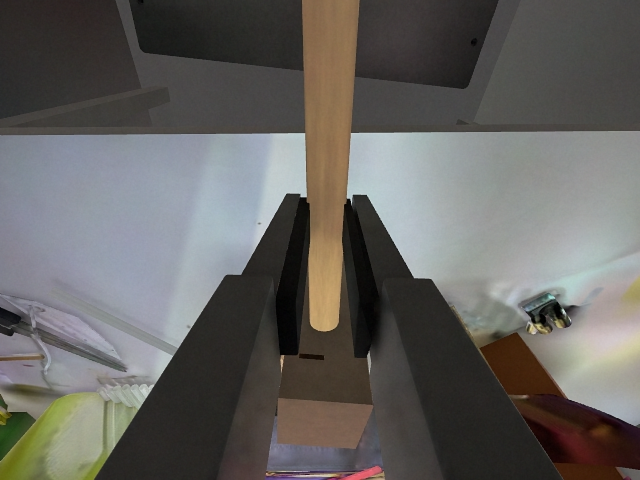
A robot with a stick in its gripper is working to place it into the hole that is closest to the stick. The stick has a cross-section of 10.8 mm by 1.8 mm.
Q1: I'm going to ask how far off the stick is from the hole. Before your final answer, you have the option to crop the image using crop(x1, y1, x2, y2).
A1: crop(210, 210, 400, 400)
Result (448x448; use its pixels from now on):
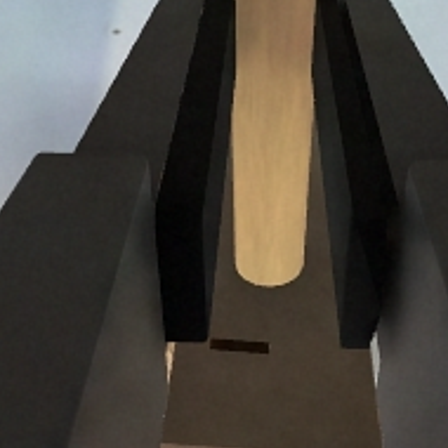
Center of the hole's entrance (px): (239, 346)
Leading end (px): (268, 282)
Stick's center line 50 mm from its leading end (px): (274, 15)
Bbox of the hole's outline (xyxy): [209, 338, 269, 354]
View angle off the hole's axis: 33 degrees
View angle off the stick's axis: 38 degrees
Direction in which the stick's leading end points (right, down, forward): [-0.01, 0.83, 0.56]
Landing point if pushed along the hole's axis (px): (254, 372)
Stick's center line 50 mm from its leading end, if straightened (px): (310, 18)
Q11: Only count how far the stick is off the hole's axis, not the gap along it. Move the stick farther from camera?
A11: Yes
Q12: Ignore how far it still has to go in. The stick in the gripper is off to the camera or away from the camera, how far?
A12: To the camera, 4.8 mm.
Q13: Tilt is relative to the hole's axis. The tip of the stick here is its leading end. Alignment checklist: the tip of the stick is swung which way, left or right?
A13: right
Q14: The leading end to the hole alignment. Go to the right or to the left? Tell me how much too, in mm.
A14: Left, 3.5 mm
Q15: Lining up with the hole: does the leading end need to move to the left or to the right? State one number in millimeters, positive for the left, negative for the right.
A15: +3.5
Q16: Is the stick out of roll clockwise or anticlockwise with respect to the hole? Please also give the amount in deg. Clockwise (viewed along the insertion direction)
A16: 0 degrees
